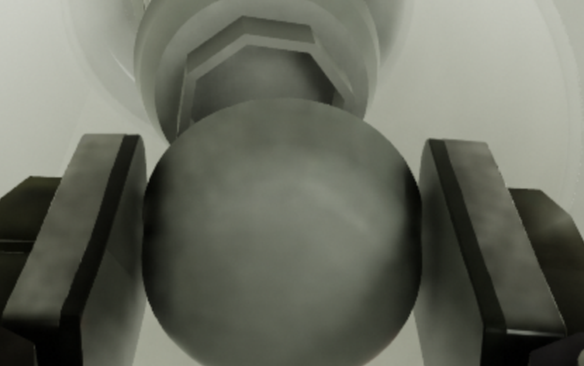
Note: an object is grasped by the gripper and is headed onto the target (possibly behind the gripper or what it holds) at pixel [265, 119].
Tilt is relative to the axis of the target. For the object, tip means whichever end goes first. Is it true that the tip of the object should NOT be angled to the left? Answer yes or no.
no
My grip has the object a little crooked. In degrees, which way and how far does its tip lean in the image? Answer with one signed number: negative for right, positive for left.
-5°
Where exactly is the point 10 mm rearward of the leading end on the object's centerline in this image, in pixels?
x=280, y=277
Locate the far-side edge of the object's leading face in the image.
x=300, y=341
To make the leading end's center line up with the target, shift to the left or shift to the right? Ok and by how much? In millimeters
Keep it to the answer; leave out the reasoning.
0.1 mm right
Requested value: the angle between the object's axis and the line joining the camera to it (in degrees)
31
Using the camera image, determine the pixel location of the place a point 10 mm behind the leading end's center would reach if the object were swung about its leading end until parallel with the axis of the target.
x=289, y=274
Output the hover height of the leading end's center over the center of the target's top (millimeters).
30.5
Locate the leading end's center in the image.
x=282, y=226
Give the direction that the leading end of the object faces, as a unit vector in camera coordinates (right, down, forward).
[0.03, -0.40, 0.92]
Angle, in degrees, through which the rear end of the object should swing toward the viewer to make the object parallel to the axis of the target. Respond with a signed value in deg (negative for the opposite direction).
1
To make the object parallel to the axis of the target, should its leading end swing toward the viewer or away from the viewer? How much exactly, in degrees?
1 deg away
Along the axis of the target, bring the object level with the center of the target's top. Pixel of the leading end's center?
x=265, y=119
